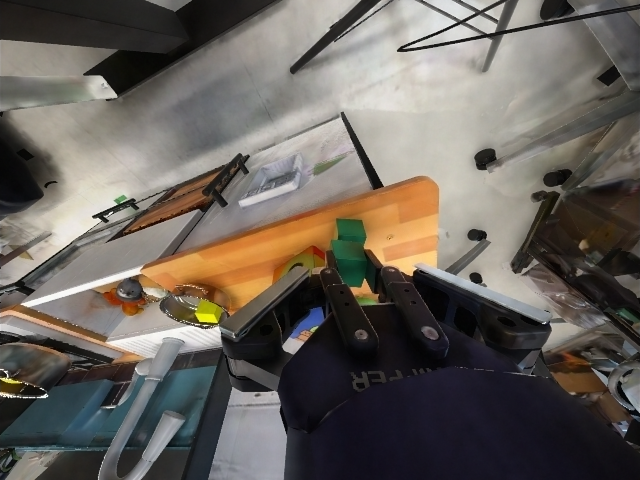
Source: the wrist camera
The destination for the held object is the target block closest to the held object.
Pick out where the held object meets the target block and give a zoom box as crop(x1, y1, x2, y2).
crop(270, 200, 370, 300)
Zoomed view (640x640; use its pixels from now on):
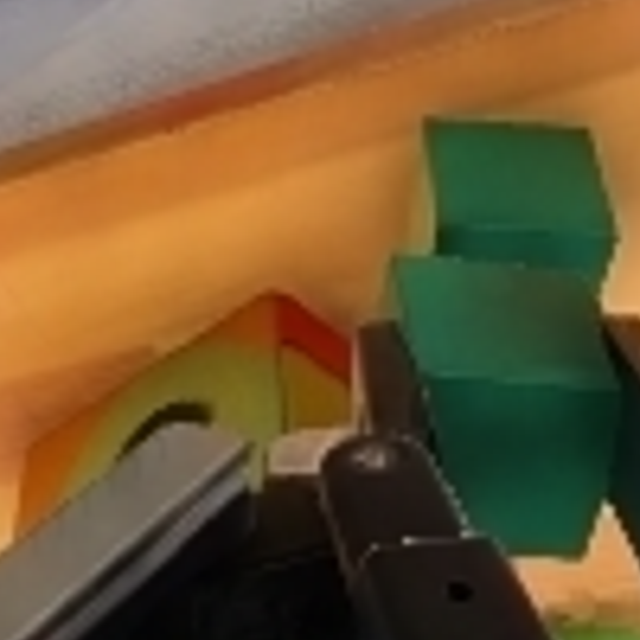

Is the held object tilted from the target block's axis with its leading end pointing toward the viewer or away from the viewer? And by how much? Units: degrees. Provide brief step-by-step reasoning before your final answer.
If it were straight, the held object would be seen about 47° from end-on
It's seen about 37° from end-on
Its tail end leans 47 - 37 = 10° toward the viewer, so its leading end points away from the viewer
Answer: Away, 10°

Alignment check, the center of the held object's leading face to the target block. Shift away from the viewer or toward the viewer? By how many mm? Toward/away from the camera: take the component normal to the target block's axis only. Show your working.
Leading end at [466, 343], target block at [512, 297]
Gap along the axis ≈ 18.7 mm
Pushed straight on, it lands at [455, 259]
Its miss has a component of 46.1 px toward the viewer
Scale that way ≈ 4.46 px/mm
Offset = 46.1 / 4.46 = 10.3 mm
Answer: Away, 10.3 mm

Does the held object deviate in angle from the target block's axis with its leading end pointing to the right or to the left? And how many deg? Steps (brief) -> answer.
Leading end at [466, 343]
20 mm back along its center line: [492, 429]
If it were straight, that would be at [479, 449]
The difference has a component of 16.0 px to the right
At about 7.41 px/mm, that's 16.0 / 7.41 = 2.2 mm
Its tail end leans asin(2.2 / 20) = 6° that way, so its leading end points to the left
Answer: Left, 6°

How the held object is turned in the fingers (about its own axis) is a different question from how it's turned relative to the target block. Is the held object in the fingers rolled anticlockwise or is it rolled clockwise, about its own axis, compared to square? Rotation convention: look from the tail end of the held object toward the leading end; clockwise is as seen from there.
Clockwise

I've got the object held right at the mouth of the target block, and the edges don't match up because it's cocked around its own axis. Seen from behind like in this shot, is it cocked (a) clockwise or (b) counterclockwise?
a
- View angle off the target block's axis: 45°
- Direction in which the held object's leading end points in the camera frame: [-0.08, -0.52, 0.85]
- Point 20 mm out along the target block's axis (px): [528, 388]
